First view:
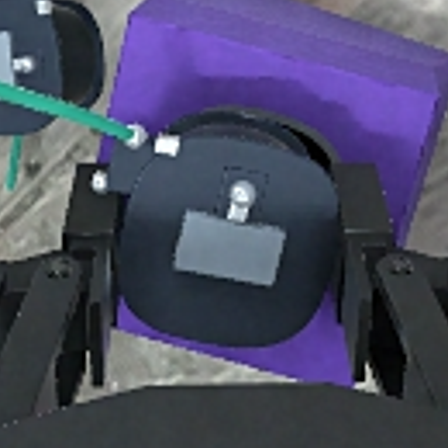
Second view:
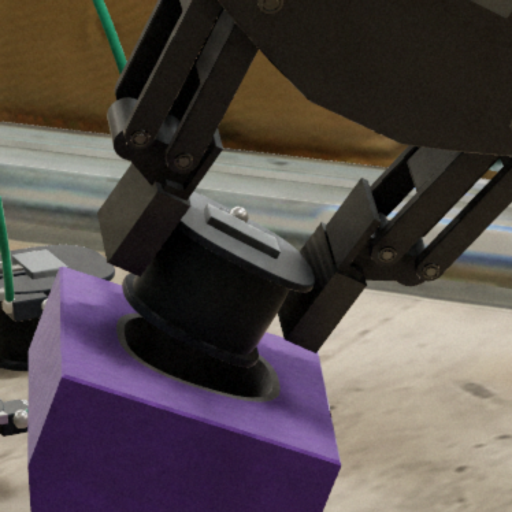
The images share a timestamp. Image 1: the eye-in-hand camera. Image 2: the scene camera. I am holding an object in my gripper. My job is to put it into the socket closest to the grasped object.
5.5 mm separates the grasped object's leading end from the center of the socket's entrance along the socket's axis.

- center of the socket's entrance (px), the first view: (248, 199)
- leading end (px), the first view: (225, 195)
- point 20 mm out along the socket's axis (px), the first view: (234, 246)
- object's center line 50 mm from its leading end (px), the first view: (236, 336)
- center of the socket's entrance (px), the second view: (198, 356)
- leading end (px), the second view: (188, 323)
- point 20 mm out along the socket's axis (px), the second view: (231, 270)
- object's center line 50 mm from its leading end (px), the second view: (308, 116)
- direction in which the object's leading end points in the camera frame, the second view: [-0.50, 0.84, 0.22]
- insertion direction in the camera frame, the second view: [-0.36, 0.88, 0.30]
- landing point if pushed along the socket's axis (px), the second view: (179, 347)
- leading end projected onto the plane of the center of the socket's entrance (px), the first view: (230, 183)

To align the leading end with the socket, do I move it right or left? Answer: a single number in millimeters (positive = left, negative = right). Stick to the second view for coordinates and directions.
-4

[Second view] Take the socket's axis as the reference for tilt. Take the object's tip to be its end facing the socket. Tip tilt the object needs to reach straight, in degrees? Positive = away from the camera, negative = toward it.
+4.4°

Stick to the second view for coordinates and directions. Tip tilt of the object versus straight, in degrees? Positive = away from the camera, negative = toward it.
-4.4°

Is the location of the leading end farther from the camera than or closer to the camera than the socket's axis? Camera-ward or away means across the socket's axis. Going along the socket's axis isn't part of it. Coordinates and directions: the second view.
farther

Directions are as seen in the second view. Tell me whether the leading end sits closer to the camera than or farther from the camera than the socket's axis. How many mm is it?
farther, 1 mm

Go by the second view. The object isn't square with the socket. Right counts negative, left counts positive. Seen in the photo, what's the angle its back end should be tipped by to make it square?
8.7°
